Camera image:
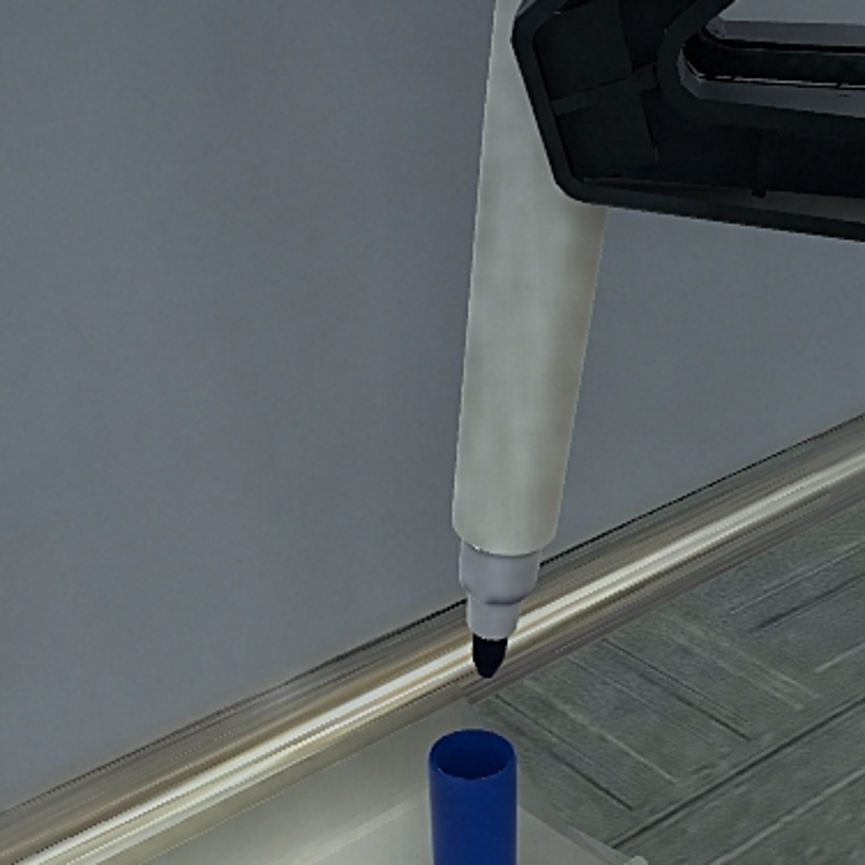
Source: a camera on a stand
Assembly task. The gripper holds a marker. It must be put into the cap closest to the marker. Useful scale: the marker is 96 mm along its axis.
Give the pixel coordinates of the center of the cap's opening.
(471, 754)
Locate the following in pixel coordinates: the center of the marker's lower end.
(485, 675)
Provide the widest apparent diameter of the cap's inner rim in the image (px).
75
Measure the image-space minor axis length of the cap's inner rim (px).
46
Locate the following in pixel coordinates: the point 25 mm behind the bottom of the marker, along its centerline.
(508, 486)
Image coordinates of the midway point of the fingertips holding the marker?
(575, 63)
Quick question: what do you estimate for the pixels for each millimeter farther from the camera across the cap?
5.1
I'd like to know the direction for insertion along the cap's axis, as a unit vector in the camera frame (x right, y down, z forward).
[0.01, 0.82, 0.58]
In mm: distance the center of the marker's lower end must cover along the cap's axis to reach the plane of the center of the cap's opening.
12 mm
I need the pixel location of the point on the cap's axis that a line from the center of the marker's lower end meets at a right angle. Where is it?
(471, 671)
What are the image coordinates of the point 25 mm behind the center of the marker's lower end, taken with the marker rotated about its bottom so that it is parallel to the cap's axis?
(486, 472)
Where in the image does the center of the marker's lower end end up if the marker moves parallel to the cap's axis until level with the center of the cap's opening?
(485, 759)
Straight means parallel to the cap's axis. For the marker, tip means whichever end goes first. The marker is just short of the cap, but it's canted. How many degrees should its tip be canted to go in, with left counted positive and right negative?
-5.2°
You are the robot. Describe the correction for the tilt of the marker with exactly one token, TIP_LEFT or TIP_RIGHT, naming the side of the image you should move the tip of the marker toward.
TIP_RIGHT
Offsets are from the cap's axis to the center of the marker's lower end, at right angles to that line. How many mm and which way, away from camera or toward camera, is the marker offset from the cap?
1 mm toward the camera.
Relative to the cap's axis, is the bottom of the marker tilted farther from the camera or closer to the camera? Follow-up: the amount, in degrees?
6.1° farther
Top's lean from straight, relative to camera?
6.1° toward the camera.
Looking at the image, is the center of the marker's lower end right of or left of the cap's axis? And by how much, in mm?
2 mm right
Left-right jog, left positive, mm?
2 mm
